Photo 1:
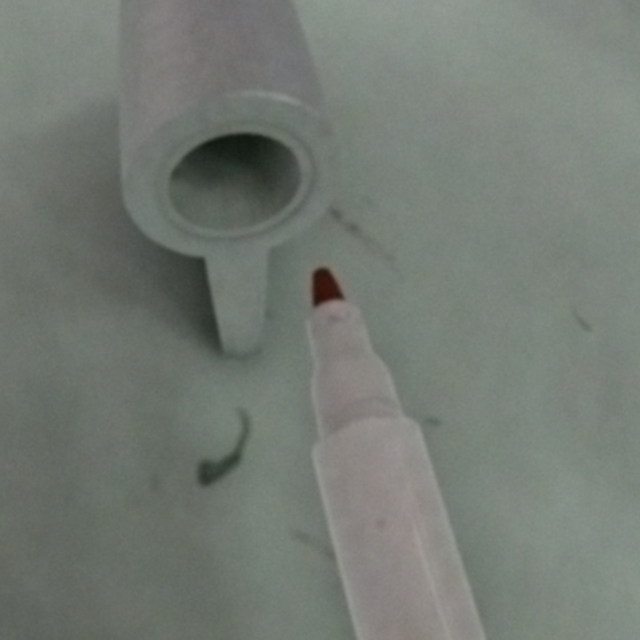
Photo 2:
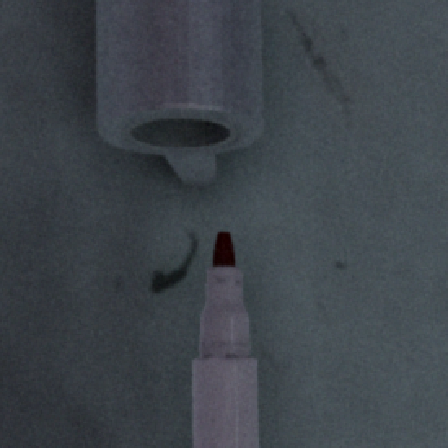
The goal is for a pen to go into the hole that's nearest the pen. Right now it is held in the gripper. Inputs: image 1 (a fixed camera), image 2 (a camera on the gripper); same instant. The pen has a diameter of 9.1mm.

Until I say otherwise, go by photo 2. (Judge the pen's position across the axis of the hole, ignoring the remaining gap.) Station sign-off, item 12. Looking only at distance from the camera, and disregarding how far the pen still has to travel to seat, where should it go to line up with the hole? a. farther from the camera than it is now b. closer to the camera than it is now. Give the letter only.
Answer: a
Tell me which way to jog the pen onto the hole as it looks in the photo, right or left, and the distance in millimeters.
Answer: Left, 6 millimeters
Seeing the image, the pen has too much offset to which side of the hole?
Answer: The right
